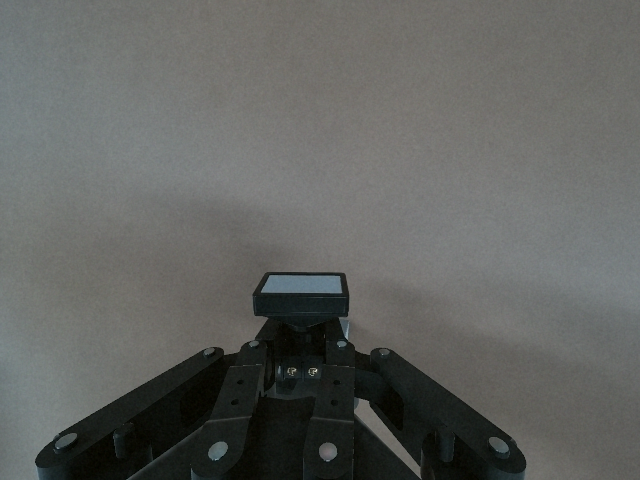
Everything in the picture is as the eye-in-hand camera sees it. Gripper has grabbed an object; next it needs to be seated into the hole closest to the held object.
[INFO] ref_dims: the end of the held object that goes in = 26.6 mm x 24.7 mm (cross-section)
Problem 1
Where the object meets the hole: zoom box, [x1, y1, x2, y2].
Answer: [230, 250, 410, 430]
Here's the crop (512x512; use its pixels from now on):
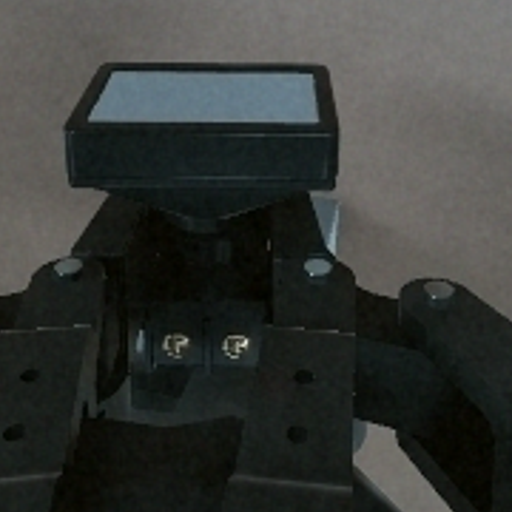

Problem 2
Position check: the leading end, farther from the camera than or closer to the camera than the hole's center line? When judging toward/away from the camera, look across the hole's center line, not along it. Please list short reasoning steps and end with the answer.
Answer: Leading end at (212, 334), hole at (127, 363)
Gap along the axis ≈ 5.7 mm
Pushed straight in, it lands at (210, 359)
Its miss has a component of 6.7 px farther from the camera
Scale that way ≈ 2.69 px/mm
Offset = 6.7 / 2.69 = 2.5 mm
Answer: Farther

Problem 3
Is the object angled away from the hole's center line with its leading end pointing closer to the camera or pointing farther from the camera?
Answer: Farther

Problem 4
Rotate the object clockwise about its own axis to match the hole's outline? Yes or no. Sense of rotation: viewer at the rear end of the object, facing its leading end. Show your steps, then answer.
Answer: Across its leading end, its midline runs from (153, 333) to (271, 335)
Matched to the hole, that would run from (156, 325) to (270, 343)
So it's rolled about 11° counterclockwise
Answer: Yes

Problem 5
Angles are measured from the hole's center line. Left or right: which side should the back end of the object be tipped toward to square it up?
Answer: Right

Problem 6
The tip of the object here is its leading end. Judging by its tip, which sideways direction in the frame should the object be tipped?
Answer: Left

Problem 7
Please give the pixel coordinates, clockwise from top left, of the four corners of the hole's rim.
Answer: (91, 319), (207, 342), (171, 416), (35, 386)

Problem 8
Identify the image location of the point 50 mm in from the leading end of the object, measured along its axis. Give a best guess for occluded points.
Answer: (208, 132)

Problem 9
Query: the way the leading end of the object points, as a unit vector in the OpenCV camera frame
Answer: [0.00, 0.96, 0.26]

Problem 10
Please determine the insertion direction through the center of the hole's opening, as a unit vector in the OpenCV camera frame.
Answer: [-0.08, 1.00, 0.05]

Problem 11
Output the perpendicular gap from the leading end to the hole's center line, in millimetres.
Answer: 18.5 mm
